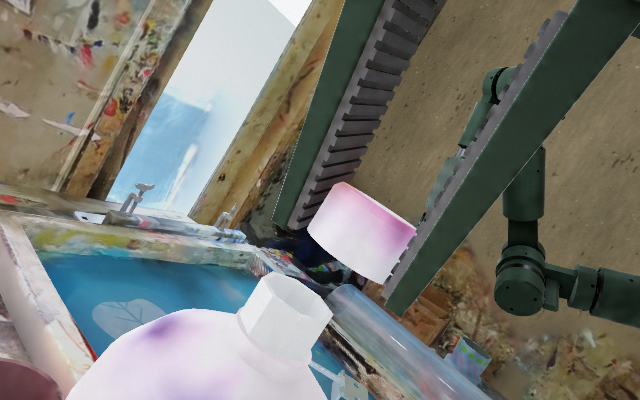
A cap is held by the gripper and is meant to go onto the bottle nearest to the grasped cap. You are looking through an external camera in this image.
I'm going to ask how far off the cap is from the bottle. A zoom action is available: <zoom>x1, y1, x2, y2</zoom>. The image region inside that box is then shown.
<zoom>210, 160, 440, 390</zoom>
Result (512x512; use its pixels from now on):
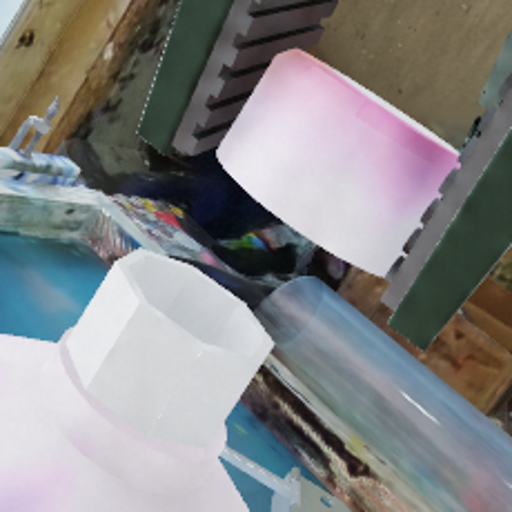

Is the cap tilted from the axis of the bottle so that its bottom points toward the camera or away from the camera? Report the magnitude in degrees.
0.0°

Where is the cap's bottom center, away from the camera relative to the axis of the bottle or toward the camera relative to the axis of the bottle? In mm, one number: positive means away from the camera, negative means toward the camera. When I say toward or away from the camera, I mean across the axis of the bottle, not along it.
3.4

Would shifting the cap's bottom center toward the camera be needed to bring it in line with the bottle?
Yes

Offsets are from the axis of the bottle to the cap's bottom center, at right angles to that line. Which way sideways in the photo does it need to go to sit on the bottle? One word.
left
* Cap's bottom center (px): (308, 209)
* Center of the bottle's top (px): (197, 303)
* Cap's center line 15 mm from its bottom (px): (375, 108)
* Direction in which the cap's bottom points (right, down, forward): [-0.53, 0.84, 0.12]
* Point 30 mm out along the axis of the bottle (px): (328, 97)
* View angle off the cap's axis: 78.9°
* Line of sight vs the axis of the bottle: 69.9°
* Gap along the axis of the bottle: 16.7 mm
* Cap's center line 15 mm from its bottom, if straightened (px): (374, 107)
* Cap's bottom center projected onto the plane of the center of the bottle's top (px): (237, 319)
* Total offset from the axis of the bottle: 6.3 mm
